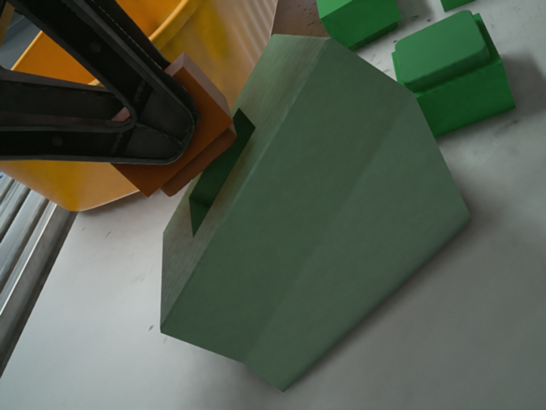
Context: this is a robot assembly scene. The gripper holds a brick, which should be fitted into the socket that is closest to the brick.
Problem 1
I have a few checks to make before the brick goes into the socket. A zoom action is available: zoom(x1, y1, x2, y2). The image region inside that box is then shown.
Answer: zoom(100, 60, 340, 300)
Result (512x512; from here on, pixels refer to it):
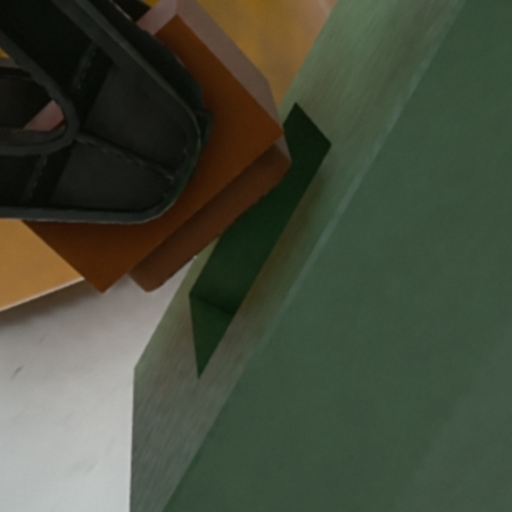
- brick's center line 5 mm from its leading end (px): (192, 179)
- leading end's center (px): (217, 204)
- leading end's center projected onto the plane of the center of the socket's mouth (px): (244, 218)
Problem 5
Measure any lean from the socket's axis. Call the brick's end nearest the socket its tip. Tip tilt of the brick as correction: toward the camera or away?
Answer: As correction, the tip should be tilted 5° toward the camera.
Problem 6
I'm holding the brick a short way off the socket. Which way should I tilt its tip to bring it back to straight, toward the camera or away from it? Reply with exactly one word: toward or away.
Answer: toward
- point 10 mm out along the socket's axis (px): (185, 195)
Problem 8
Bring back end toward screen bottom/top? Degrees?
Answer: Toward screen bottom, 18°
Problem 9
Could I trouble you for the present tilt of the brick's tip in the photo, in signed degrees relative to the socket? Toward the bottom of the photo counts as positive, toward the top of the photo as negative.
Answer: +18°
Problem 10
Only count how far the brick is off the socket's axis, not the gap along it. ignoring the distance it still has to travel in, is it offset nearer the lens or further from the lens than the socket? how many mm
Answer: further from the lens, 7.1 mm
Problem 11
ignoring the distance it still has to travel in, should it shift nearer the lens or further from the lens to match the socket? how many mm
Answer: nearer the lens, 7.1 mm
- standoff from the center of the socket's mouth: 4.4 mm
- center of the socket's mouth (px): (250, 229)
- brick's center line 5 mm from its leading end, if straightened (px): (185, 188)
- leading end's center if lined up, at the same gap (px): (222, 214)
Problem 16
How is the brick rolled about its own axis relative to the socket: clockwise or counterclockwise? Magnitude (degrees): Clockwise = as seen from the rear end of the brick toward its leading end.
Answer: clockwise, 5 degrees
